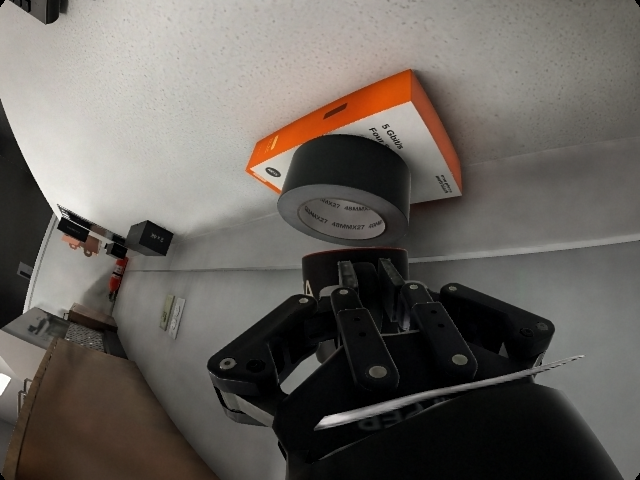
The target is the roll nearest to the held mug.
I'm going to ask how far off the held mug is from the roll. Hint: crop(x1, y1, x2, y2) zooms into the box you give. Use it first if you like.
crop(200, 80, 540, 420)
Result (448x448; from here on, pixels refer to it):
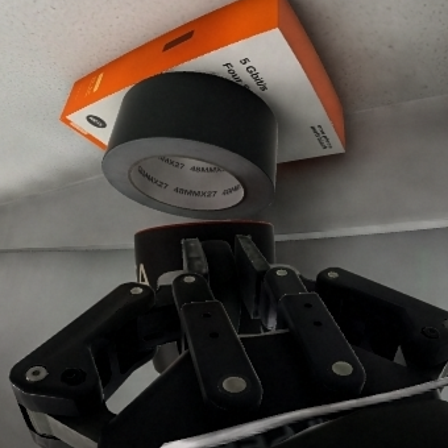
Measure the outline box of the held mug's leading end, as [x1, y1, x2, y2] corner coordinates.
[134, 220, 273, 239]
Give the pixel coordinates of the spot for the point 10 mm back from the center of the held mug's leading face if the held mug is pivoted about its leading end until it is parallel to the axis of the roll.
(201, 246)
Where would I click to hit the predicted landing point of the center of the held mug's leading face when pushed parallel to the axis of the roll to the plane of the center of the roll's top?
(210, 190)
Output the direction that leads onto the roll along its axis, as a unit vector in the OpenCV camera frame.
[0.20, -0.91, 0.35]
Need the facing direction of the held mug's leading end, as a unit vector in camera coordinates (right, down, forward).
[-0.04, -0.98, 0.18]
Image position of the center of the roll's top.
(186, 187)
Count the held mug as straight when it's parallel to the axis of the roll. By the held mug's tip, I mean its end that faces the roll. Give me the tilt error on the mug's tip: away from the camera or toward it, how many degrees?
Toward the camera, 11°
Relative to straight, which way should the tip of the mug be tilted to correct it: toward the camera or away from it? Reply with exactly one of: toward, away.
away
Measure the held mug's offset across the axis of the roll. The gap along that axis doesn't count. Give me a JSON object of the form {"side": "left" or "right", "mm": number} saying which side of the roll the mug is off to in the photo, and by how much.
{"side": "right", "mm": 16.0}
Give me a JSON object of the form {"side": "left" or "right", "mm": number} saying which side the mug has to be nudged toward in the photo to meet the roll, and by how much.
{"side": "left", "mm": 16.0}
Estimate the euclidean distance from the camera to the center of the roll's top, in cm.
24.0 cm
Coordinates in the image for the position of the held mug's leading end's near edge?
(212, 220)
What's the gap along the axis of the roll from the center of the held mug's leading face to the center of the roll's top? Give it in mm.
29.1 mm
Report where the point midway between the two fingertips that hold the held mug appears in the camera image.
(216, 258)
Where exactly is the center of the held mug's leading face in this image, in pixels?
(203, 231)
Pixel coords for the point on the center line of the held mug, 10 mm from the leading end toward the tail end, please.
(204, 247)
